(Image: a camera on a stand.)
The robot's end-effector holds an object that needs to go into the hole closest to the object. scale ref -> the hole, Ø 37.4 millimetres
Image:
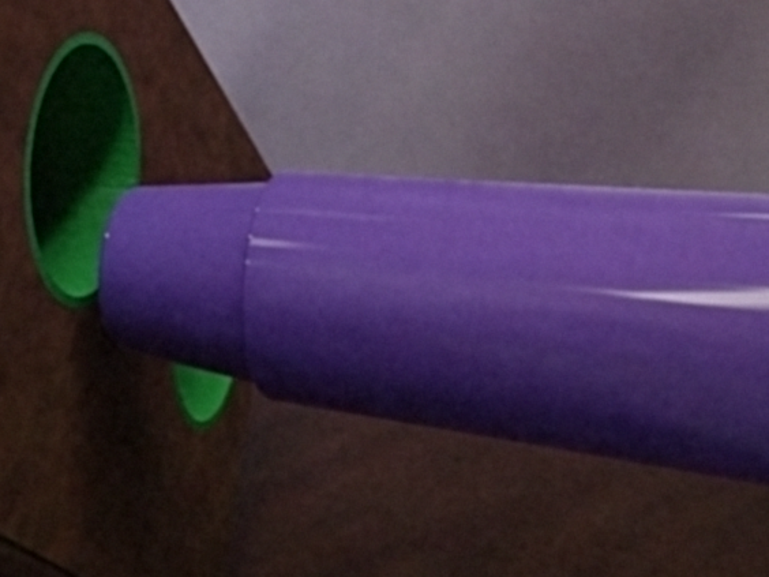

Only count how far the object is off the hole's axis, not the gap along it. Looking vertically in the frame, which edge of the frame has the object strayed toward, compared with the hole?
The bottom edge
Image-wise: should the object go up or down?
Up
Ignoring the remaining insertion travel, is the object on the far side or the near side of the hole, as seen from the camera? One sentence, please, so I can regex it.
It is on the far side.
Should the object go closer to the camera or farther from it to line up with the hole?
Closer
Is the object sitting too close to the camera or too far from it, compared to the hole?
Too far
